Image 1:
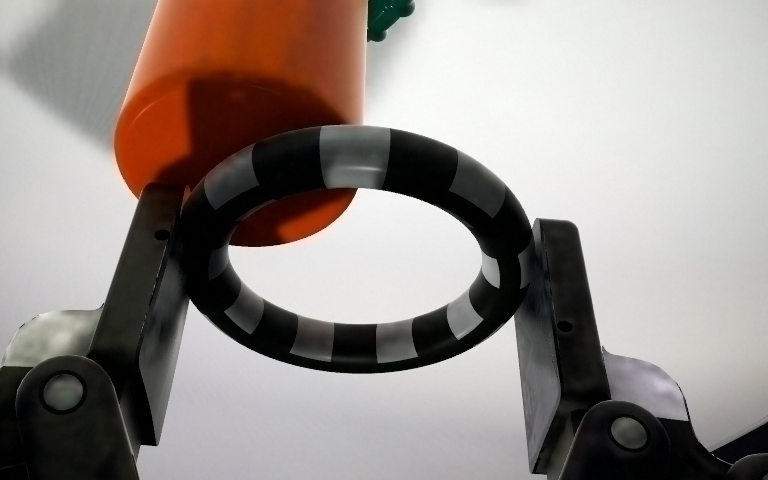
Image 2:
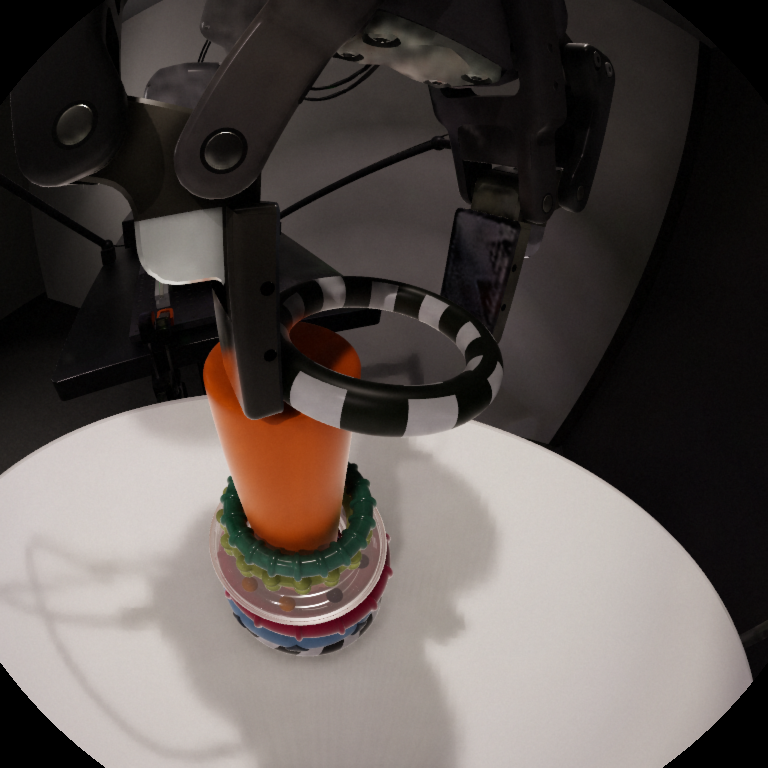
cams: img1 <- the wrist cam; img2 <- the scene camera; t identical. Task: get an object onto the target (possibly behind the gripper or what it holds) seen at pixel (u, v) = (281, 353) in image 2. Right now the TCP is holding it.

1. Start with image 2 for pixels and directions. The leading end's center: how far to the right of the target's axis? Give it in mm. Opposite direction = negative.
23
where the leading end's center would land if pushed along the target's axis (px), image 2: (375, 360)
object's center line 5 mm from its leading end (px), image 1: (355, 265)
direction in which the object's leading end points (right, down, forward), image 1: [0.01, -0.77, 0.64]
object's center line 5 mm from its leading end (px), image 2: (380, 335)
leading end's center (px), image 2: (376, 352)
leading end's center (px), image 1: (356, 242)
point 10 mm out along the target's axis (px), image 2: (280, 317)
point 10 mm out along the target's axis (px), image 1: (228, 222)
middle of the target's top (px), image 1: (236, 176)
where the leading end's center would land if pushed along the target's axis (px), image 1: (356, 232)
